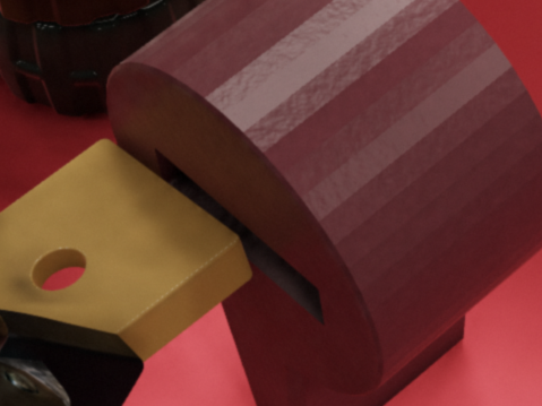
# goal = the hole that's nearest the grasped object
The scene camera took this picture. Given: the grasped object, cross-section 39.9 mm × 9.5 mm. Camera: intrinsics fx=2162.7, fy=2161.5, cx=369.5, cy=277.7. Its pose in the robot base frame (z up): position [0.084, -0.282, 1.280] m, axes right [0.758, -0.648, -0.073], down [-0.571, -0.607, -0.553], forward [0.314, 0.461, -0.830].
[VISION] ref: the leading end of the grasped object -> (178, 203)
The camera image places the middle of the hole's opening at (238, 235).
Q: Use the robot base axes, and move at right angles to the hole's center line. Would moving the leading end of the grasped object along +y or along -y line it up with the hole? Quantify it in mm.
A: 14 mm -y
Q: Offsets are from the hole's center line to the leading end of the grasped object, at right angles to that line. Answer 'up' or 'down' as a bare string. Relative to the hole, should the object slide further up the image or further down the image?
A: down
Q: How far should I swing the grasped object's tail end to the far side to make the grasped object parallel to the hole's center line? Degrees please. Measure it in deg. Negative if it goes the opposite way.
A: 0
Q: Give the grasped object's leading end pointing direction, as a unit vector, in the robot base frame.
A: [1.00, 0.03, 0.00]
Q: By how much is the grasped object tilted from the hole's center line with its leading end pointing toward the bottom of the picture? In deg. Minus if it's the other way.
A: 1
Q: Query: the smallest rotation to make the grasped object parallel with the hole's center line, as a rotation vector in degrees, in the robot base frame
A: [0, 0, 1]
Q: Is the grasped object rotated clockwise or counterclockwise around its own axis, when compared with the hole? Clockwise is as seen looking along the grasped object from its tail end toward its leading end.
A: Counterclockwise
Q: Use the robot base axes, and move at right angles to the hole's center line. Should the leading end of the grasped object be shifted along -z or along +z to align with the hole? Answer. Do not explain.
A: +z
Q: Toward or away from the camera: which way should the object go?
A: Toward the camera
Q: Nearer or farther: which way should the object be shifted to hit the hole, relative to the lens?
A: Nearer
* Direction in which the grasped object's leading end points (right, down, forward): [0.74, -0.59, 0.33]
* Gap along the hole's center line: 2 mm
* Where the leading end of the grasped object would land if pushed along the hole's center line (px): (185, 198)
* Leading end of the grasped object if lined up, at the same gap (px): (231, 240)
